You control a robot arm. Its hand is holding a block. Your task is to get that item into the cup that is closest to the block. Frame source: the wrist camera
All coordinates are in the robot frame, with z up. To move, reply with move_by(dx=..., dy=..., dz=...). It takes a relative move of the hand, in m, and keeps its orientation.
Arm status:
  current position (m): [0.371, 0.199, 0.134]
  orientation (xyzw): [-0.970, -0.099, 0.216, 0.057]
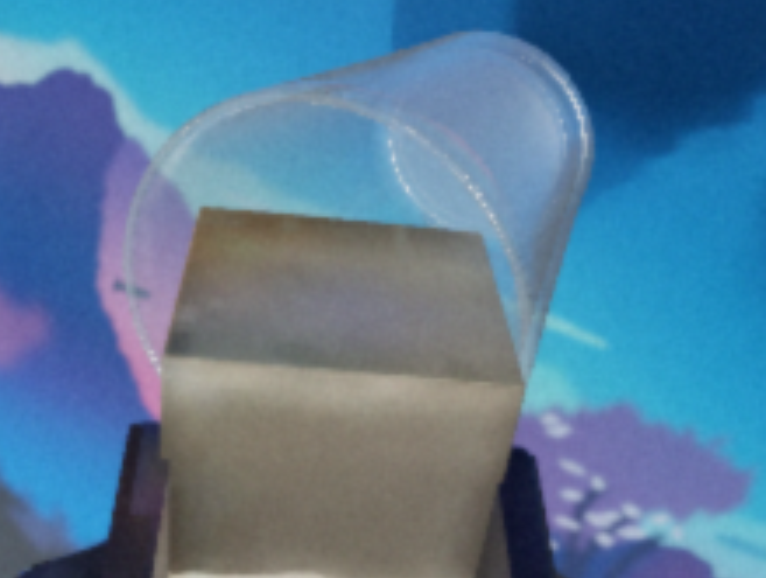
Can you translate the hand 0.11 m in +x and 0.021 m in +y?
move_by(dx=0.110, dy=0.021, dz=0.000)
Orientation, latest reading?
[-0.970, -0.099, 0.216, 0.057]
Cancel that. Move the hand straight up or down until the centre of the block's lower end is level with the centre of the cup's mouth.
move_by(dx=0.000, dy=0.000, dz=-0.013)
